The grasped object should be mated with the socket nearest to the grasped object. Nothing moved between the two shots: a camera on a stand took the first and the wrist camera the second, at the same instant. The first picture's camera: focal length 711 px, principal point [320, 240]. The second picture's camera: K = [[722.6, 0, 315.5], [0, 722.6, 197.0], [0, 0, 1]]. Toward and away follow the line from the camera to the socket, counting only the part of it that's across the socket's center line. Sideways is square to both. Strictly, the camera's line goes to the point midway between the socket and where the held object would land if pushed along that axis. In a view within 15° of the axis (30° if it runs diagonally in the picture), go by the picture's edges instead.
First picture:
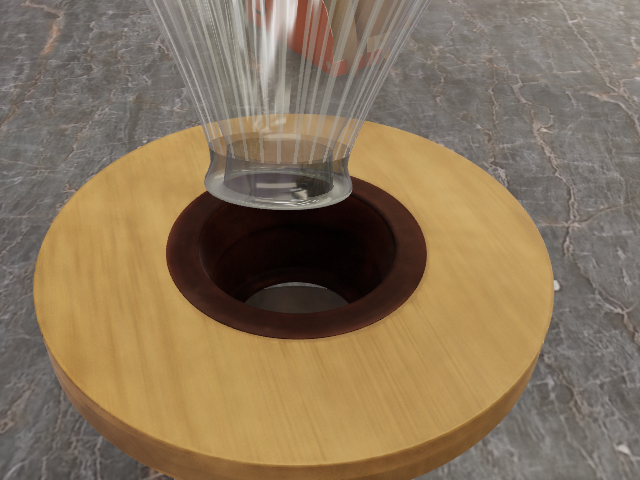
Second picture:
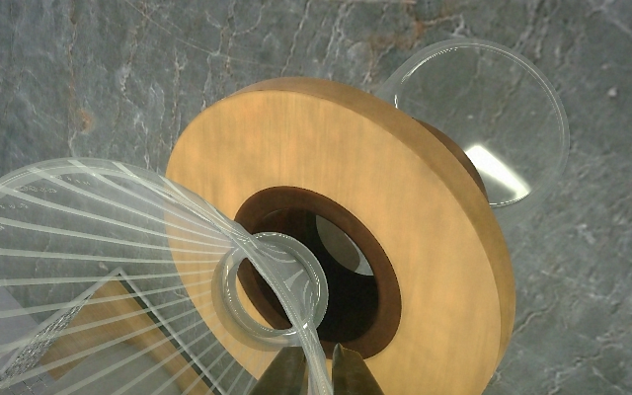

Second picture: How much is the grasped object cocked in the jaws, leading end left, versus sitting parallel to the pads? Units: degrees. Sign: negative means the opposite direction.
-20
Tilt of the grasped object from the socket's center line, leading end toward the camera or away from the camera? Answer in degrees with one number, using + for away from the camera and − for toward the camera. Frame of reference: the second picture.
20
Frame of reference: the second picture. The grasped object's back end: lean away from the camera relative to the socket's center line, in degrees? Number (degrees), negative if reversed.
-20
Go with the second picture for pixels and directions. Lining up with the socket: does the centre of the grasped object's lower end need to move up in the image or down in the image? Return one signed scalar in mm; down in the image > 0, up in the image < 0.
4.9
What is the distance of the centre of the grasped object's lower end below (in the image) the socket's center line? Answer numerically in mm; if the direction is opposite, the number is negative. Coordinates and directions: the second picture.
-4.9
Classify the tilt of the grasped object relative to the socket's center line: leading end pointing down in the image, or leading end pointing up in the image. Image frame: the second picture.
Down
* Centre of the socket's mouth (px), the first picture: [297, 241]
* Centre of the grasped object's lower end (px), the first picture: [278, 189]
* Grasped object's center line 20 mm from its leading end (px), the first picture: [281, 101]
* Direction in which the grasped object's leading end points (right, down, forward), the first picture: [-0.05, 0.94, 0.34]
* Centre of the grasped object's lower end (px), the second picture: [275, 287]
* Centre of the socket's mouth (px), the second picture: [310, 277]
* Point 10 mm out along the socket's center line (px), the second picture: [291, 295]
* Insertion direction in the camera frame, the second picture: [0.53, -0.43, 0.73]
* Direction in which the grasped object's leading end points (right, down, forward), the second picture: [0.37, -0.18, 0.91]
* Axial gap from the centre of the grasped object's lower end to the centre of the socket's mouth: 13.5 mm
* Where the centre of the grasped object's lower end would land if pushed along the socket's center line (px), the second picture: [301, 264]
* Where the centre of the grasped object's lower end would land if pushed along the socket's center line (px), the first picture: [279, 234]
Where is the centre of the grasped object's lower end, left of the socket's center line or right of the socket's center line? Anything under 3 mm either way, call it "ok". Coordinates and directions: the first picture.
Left
